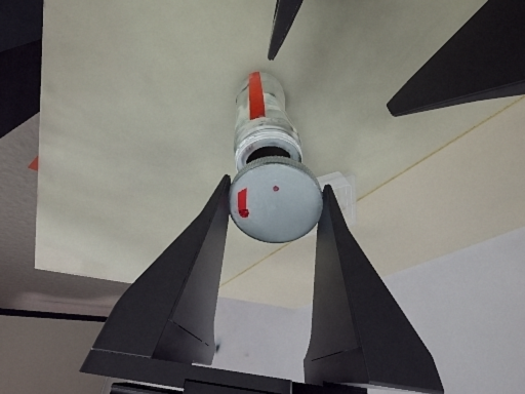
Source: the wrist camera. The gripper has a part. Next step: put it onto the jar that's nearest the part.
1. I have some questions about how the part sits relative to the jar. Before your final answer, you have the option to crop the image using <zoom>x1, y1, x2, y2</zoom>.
<zoom>200, 100, 360, 260</zoom>
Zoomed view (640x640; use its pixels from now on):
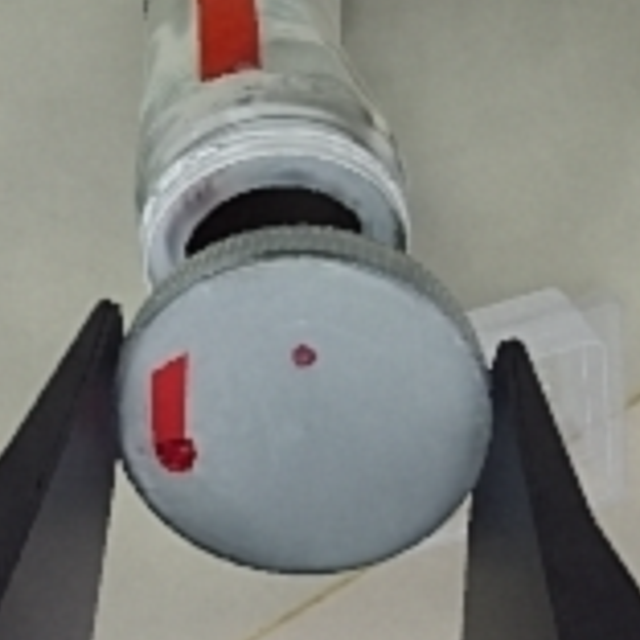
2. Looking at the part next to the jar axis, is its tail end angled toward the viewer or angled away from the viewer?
toward
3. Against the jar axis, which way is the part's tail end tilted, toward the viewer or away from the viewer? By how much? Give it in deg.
toward, 18°
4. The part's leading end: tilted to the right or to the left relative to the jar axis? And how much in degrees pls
right, 6°
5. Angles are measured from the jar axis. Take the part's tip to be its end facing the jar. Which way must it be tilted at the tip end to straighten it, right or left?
left
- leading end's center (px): (299, 395)
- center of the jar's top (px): (276, 268)
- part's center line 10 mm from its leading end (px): (297, 433)
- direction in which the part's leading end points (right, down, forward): [0.09, -0.50, 0.86]
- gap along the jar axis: 29.1 mm
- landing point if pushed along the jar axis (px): (281, 268)
